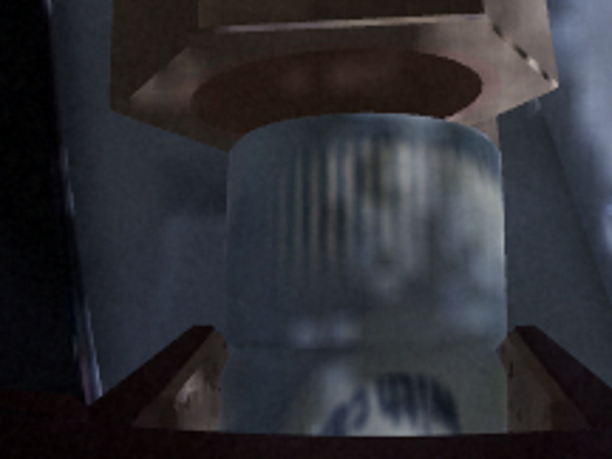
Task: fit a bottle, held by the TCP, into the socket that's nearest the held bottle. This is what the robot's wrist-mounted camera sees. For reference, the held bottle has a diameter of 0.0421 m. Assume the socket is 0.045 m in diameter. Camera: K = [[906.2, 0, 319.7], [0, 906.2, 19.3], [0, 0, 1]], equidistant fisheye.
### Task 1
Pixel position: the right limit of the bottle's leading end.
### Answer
(497, 147)
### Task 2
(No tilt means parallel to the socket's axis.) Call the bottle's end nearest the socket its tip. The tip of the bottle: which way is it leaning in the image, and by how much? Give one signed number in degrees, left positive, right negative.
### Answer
-4.1°
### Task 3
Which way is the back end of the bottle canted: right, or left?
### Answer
It's canted left.
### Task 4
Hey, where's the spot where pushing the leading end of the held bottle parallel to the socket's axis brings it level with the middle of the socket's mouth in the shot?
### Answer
(361, 108)
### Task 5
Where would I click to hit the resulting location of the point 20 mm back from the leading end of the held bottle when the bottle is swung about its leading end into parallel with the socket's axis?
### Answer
(373, 275)
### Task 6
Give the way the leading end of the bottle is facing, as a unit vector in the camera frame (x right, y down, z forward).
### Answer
[0.01, -0.92, 0.39]
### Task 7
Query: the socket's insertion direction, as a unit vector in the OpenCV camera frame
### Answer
[-0.06, -0.92, 0.39]
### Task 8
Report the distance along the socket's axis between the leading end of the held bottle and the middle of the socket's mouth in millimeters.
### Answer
7 mm
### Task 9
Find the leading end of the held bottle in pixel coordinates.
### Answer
(364, 148)
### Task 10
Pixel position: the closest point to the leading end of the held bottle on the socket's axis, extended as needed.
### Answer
(339, 142)
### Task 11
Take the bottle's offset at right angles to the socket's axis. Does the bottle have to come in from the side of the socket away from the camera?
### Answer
Yes
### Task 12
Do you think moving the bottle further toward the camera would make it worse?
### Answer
No
